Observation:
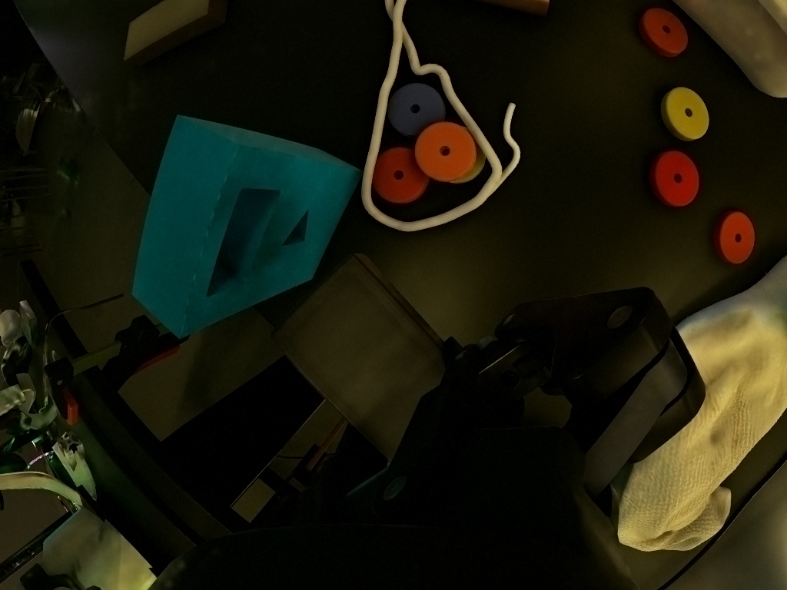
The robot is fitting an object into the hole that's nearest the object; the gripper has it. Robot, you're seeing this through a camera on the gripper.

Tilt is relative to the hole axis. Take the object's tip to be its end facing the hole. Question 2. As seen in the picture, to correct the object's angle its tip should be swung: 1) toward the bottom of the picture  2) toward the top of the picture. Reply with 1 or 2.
1
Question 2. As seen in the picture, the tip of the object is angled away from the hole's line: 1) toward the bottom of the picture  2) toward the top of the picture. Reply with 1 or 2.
2
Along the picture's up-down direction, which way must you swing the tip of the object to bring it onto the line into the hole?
Downward
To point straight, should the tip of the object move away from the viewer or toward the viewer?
away
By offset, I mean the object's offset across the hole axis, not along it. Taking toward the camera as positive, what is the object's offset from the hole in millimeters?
-7.3 mm
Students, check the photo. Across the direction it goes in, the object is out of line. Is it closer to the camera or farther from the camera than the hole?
Farther
